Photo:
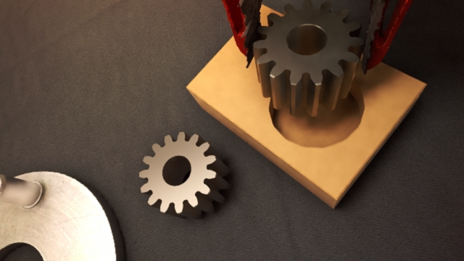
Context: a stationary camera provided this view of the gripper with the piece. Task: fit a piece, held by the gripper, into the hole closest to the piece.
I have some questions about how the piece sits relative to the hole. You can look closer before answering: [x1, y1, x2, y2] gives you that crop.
[210, 0, 400, 190]
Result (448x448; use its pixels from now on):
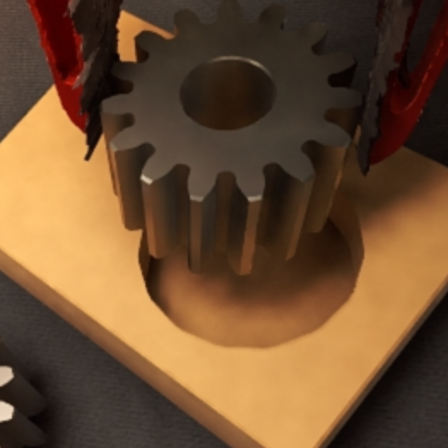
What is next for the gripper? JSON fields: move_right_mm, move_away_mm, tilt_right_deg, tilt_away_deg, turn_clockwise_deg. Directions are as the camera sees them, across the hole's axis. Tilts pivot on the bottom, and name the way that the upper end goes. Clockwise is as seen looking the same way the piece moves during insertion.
{"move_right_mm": 4.3, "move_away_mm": -9.9, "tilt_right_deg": -4, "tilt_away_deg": -3, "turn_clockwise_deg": 0}
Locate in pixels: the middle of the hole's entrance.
(246, 246)
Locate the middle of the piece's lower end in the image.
(221, 181)
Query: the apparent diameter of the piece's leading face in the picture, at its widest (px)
221 px
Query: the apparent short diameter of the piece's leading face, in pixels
179 px
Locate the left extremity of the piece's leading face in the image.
(114, 186)
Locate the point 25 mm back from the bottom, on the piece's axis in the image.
(227, 94)
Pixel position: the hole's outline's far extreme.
(242, 154)
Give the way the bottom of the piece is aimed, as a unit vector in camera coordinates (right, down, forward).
[0.18, 0.42, 0.89]
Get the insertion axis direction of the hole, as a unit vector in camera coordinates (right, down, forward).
[0.25, 0.37, 0.89]
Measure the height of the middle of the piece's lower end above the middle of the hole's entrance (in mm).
9.1 mm
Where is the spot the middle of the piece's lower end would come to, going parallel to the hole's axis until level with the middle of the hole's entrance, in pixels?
(223, 204)
